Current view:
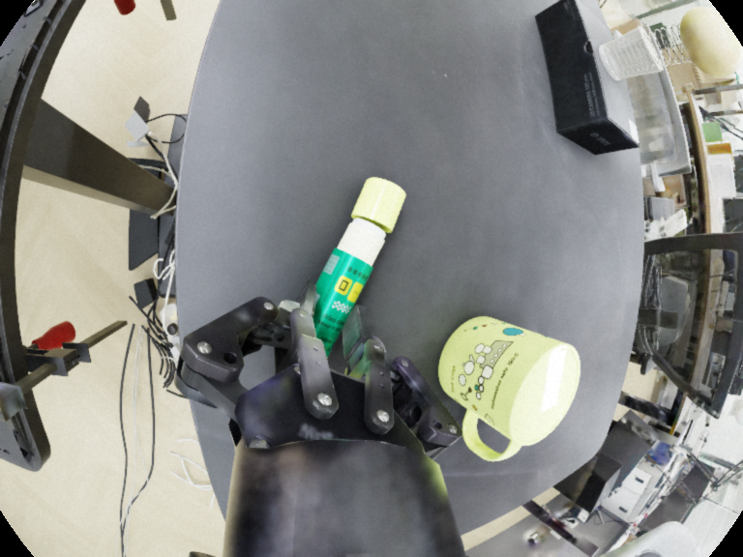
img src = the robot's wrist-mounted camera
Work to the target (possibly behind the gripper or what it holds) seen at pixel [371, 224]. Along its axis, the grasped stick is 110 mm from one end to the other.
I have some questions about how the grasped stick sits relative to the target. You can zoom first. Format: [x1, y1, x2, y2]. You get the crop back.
[260, 190, 420, 350]
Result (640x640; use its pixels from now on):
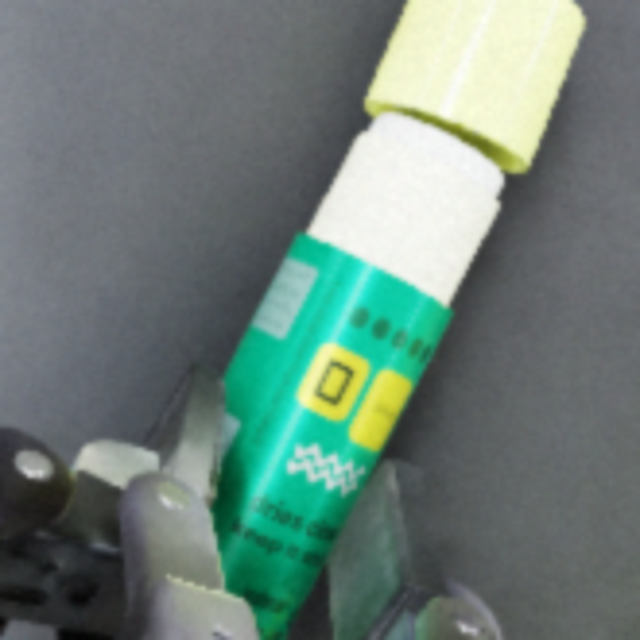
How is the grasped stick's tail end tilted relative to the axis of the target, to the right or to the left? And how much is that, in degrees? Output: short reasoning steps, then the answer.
Leading end at (441, 146)
50 mm back along its center line: (308, 403)
If it were straight, that would be at (334, 415)
The difference has a component of 28.7 px to the left
At about 5.87 px/mm, that's 28.7 / 5.87 = 4.9 mm
Its tail end leans asin(4.9 / 50) = 6° that way, so its leading end points to the right
Answer: Left, 6°
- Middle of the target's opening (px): (445, 137)
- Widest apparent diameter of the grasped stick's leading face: 143 px
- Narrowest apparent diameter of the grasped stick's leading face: 29 px
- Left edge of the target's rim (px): (371, 108)
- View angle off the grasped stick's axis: 78°
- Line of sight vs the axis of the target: 79°
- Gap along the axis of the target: 2.0 mm
